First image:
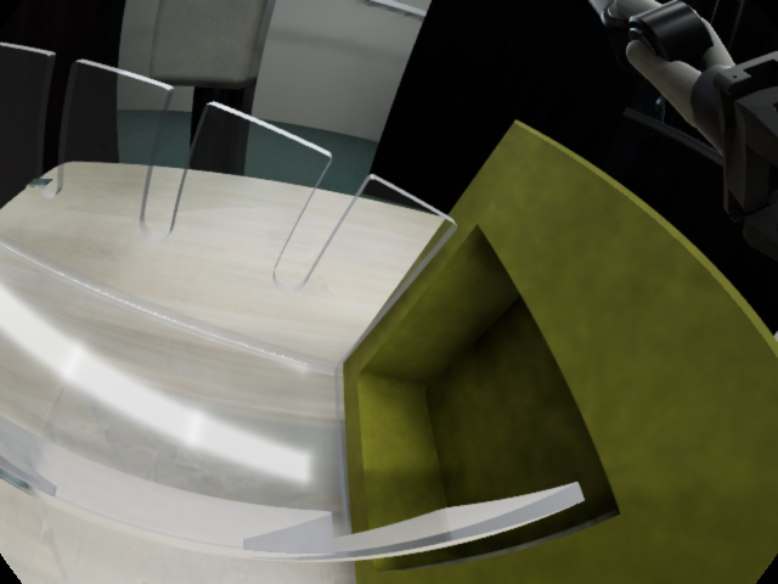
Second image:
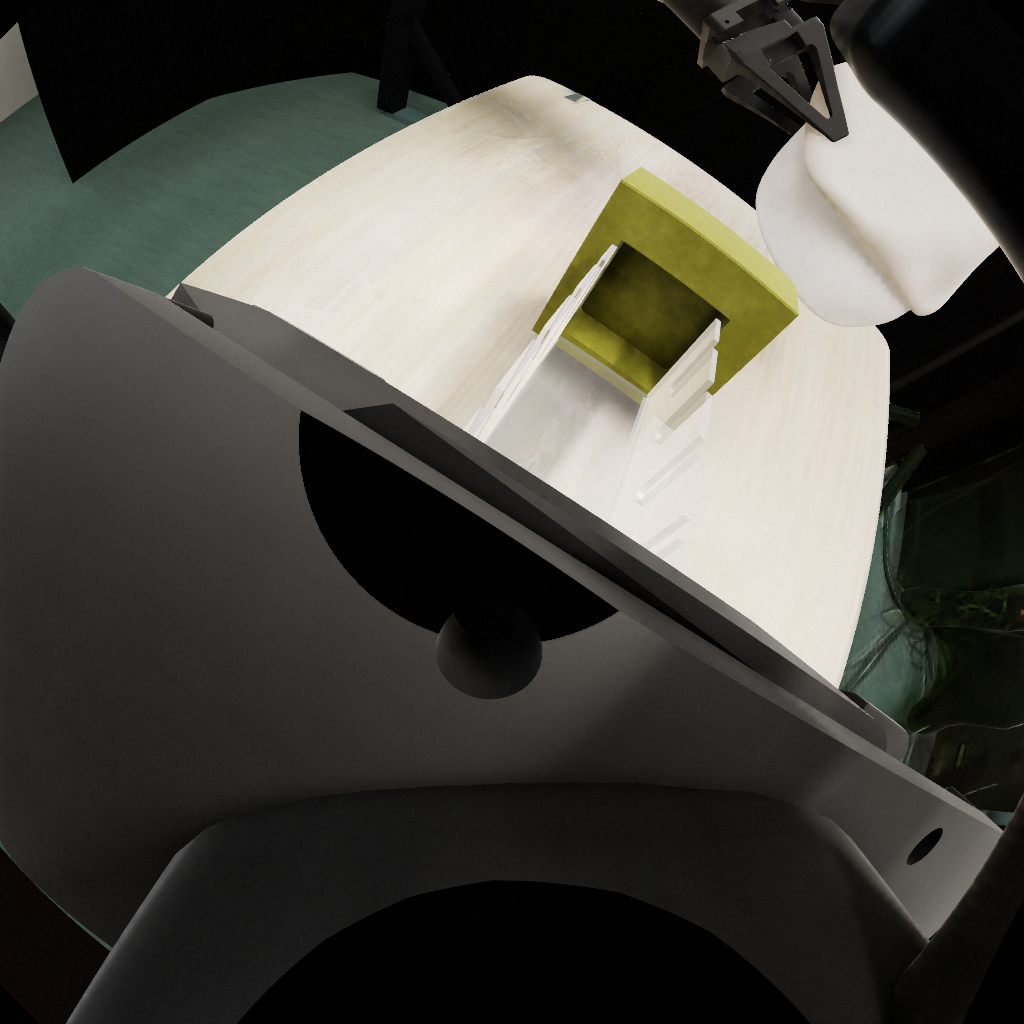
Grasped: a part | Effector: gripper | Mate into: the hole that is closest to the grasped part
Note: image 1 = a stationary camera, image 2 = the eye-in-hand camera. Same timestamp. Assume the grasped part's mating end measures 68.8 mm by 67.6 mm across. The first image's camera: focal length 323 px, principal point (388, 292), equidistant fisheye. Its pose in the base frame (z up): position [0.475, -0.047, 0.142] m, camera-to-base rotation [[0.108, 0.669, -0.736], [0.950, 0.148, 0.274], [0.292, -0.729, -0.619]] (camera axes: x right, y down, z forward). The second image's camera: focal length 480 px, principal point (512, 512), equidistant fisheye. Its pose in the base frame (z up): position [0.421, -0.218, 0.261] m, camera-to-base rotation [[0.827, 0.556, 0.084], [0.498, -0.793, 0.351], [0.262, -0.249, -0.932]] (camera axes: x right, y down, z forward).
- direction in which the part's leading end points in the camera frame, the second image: [0.39, -0.71, 0.59]
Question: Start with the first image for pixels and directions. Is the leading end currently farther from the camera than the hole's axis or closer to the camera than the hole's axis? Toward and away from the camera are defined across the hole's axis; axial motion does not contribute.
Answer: farther
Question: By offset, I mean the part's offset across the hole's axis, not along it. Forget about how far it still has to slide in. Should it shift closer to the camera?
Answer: Yes
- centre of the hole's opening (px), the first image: (427, 418)
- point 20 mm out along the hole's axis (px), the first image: (349, 407)
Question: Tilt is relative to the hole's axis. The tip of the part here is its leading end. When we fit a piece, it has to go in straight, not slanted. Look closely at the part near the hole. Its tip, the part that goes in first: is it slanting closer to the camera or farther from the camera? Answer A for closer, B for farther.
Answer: B
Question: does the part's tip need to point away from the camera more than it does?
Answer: no
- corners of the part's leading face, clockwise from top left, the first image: (455, 220), (587, 499), (347, 560), (334, 367)
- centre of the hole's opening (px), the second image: (642, 323)
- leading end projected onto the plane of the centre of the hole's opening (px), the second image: (635, 322)
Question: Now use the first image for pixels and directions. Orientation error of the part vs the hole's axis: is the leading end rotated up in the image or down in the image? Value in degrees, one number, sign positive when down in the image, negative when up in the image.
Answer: 1
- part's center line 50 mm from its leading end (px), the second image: (612, 371)
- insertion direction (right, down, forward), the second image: [0.43, -0.72, 0.54]
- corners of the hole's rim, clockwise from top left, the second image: (621, 239), (730, 320), (656, 396), (562, 330)
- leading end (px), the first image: (401, 408)
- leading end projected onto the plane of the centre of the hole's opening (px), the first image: (421, 410)
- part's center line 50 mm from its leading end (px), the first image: (180, 351)
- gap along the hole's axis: 5.7 mm
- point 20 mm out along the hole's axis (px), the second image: (633, 340)
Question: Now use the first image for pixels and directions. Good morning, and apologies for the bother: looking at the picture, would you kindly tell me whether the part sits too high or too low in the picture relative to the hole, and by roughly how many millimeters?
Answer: Too high, by 1.7 mm
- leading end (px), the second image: (633, 327)
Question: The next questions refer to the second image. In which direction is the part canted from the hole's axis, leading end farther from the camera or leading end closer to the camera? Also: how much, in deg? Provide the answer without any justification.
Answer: farther, 4°
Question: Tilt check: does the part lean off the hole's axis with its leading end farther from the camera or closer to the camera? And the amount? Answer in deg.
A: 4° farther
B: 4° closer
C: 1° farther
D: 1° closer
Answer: A
